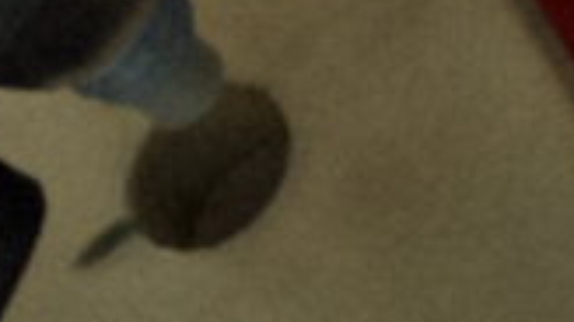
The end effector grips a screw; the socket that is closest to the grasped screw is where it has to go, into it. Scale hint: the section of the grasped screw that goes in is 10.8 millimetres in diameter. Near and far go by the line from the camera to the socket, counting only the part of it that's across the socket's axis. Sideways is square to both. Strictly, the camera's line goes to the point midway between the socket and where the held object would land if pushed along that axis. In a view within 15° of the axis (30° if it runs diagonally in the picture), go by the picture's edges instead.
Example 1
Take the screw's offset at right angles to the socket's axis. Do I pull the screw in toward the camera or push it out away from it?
Push it out away from the camera, 5 mm.

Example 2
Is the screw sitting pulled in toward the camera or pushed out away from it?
Pulled in toward the camera, 5 mm.

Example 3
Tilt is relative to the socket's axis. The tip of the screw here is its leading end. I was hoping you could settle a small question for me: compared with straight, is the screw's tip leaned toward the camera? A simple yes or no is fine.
Yes
